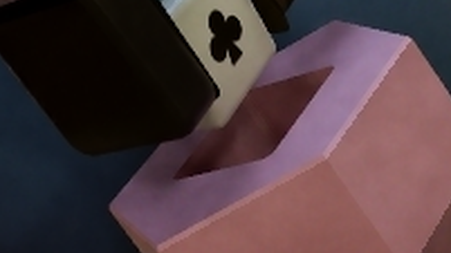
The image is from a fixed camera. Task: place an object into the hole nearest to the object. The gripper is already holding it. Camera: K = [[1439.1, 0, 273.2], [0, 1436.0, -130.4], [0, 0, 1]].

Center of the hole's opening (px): (253, 122)
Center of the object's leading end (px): (205, 94)
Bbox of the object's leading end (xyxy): [124, 49, 285, 141]
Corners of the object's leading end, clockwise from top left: (187, 61), (285, 49), (225, 132), (124, 141)
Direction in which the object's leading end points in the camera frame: [0.44, 0.84, 0.33]
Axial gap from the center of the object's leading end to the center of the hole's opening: 6 mm
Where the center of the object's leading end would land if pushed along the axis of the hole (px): (232, 133)

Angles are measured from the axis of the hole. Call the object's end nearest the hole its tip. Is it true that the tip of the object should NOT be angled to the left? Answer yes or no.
yes

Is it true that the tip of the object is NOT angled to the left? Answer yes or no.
no

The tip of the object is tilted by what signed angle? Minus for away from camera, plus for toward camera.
-8°

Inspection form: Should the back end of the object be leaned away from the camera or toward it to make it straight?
The back end should be leaned 8° away from the camera.

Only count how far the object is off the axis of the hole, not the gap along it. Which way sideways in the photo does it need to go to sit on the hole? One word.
right

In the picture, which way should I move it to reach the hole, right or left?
right

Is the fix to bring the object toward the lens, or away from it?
Toward the lens, 2 mm.
